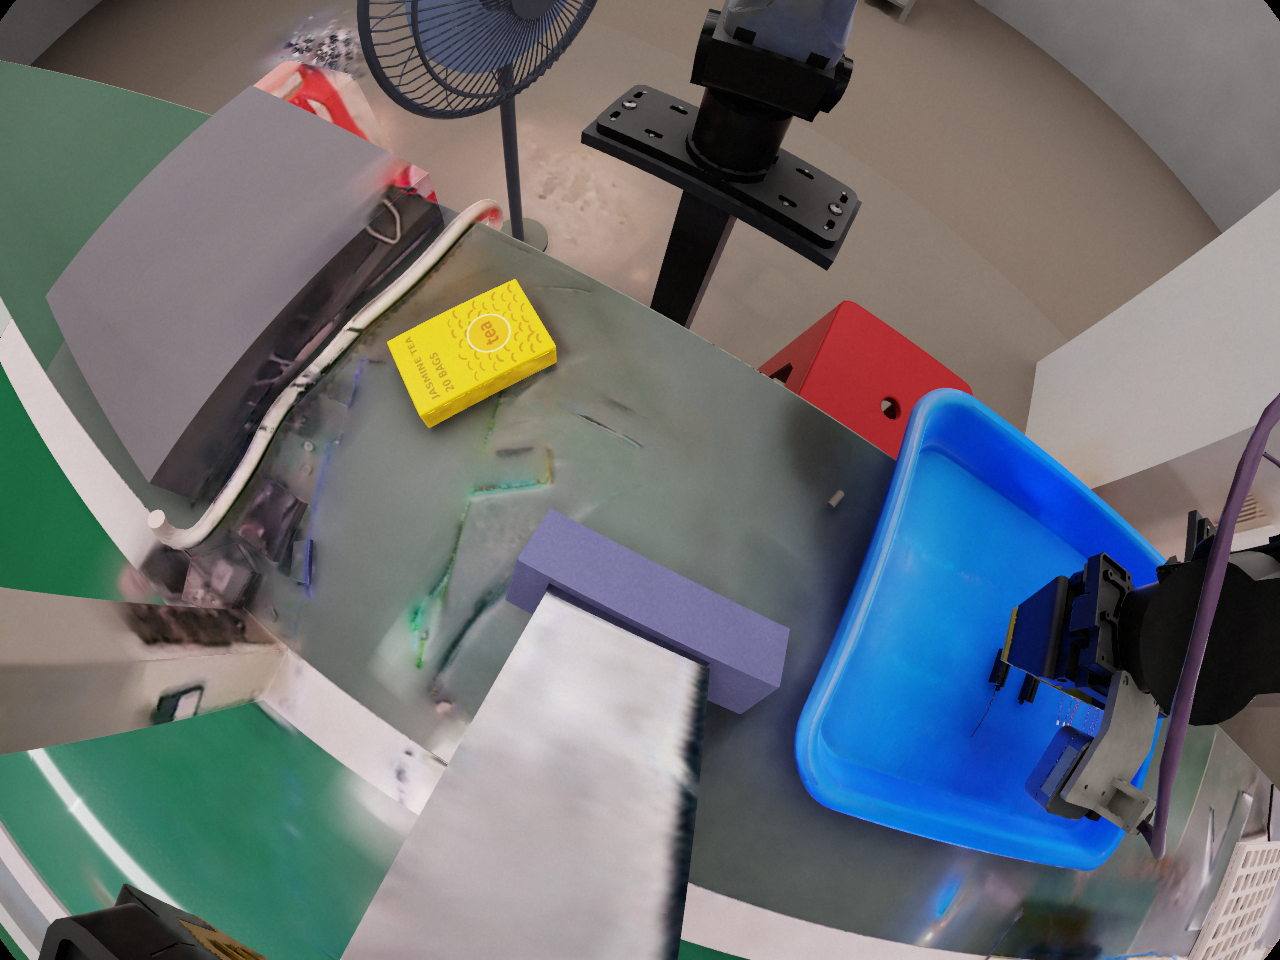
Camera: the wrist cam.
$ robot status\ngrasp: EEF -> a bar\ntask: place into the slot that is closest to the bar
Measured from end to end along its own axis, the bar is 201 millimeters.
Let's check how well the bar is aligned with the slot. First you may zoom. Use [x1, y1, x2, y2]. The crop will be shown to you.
[400, 420, 940, 960]
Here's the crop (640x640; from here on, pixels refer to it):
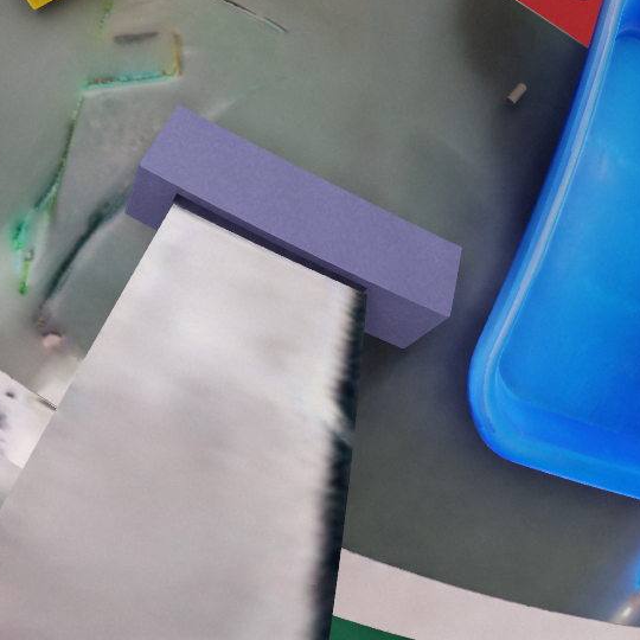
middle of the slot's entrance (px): (270, 246)
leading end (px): (268, 255)
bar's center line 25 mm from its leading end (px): (255, 299)
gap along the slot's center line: 4.1 mm
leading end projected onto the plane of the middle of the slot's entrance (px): (272, 247)
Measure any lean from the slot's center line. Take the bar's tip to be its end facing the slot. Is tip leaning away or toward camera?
away
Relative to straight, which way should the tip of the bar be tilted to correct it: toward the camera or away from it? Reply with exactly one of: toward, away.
toward
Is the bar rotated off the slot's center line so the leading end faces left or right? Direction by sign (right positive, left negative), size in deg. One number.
-3.6
